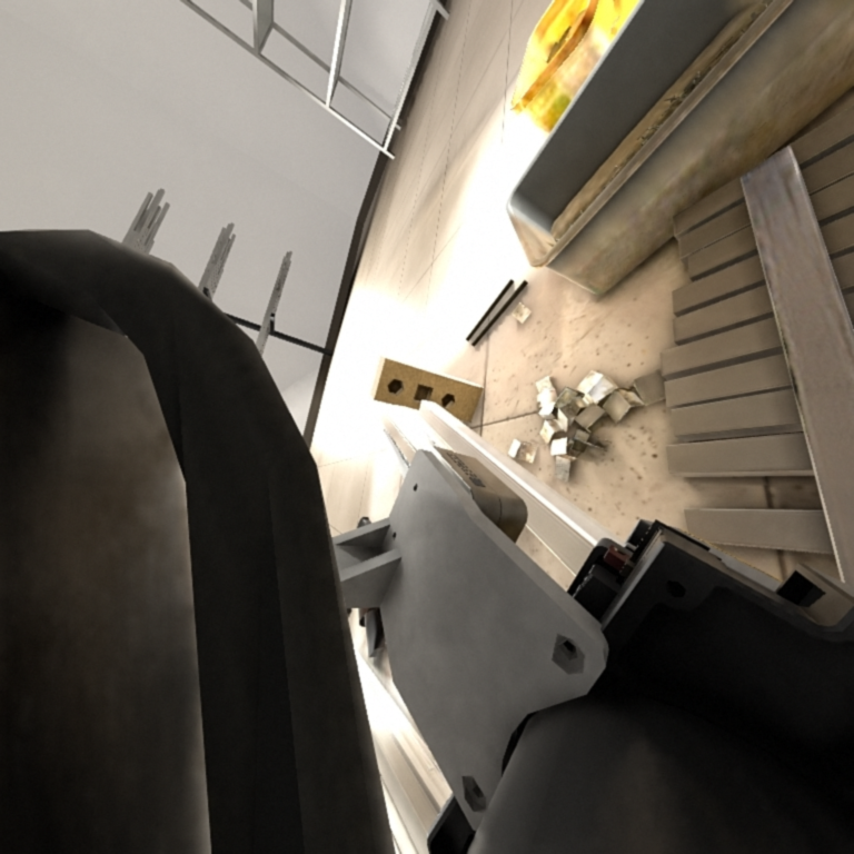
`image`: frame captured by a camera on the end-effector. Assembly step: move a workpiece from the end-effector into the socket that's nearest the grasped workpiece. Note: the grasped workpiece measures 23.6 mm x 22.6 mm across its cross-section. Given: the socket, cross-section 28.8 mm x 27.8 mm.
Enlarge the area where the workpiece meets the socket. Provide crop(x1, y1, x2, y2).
crop(370, 350, 490, 470)
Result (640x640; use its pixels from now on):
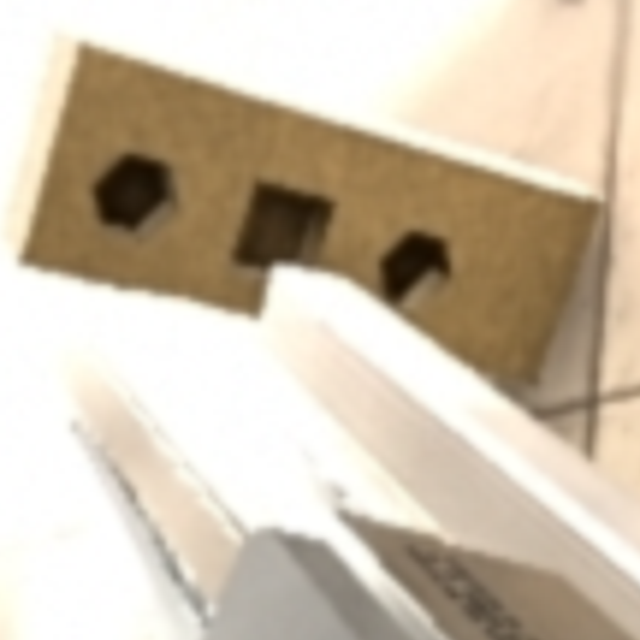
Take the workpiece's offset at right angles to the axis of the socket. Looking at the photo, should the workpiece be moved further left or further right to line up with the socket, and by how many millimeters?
Further right, 7.0 mm
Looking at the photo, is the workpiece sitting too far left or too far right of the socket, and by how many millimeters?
Too far left, 7.0 mm
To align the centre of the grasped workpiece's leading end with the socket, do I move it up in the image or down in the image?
up
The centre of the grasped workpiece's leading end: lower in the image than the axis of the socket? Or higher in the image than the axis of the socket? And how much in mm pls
13.9 mm lower
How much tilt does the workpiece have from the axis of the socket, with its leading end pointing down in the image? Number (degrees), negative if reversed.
+2
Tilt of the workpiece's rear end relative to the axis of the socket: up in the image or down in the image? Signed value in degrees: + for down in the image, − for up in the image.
-2
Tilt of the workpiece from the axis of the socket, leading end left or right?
right
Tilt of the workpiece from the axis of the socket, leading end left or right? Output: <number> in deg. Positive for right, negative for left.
+4
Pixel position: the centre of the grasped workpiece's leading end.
(300, 312)
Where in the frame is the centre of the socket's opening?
(282, 235)
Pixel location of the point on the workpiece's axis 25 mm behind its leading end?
(327, 336)
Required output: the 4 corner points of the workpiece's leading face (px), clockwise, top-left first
(275, 265), (347, 281), (324, 358), (252, 343)
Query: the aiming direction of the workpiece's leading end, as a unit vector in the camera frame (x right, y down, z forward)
[-0.30, -0.32, 0.90]
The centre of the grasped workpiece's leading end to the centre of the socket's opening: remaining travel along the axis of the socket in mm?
Hard to tell from this far: about 0 to 38 mm. A closer look would help.
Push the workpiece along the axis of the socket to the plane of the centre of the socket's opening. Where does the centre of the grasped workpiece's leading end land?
(261, 281)
